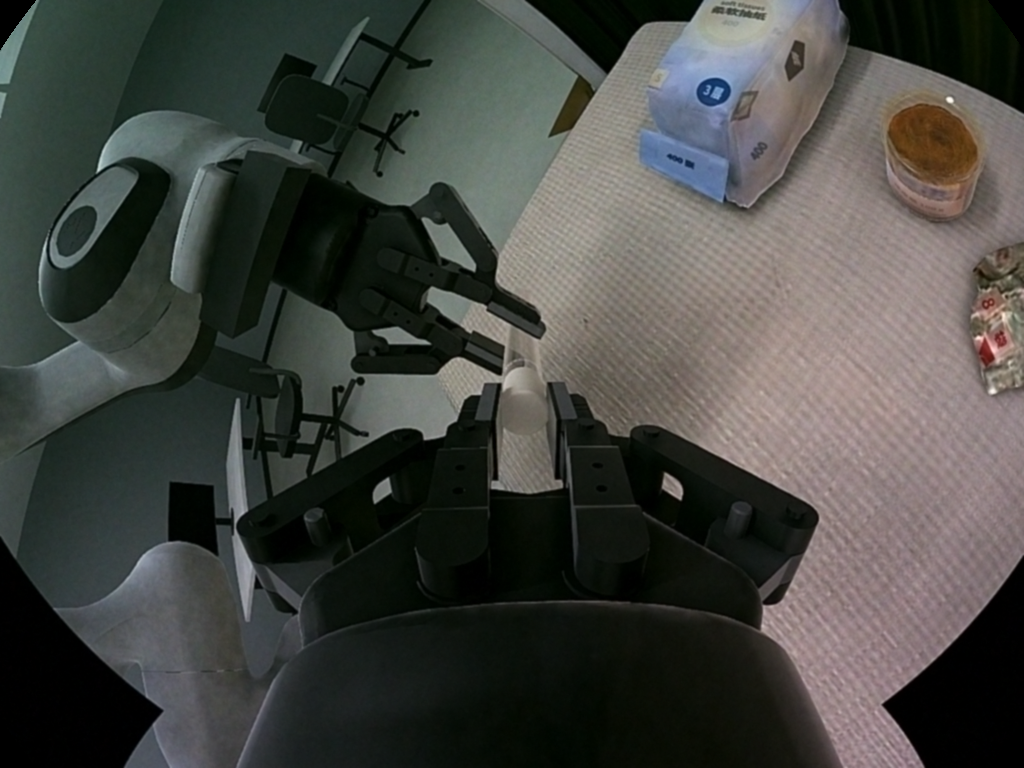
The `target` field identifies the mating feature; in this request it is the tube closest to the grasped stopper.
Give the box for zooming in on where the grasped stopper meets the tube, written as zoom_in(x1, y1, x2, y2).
zoom_in(450, 290, 590, 430)
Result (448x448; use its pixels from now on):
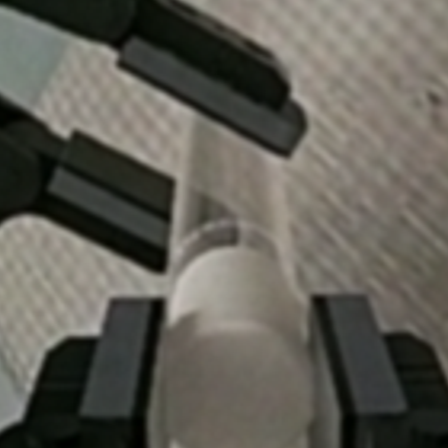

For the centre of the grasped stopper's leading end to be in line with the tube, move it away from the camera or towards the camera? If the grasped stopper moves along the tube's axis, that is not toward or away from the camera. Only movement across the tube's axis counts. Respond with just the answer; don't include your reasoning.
away

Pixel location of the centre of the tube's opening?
(231, 281)

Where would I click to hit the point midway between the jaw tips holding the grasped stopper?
(240, 393)

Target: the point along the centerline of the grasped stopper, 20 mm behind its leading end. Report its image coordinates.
(235, 362)

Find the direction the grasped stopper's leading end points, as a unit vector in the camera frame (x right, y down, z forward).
[0.01, -0.39, 0.92]

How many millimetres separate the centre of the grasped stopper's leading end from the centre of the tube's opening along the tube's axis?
24 mm

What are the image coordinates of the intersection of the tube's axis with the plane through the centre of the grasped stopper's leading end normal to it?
(232, 346)

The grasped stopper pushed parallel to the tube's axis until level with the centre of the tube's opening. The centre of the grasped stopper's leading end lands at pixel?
(232, 237)
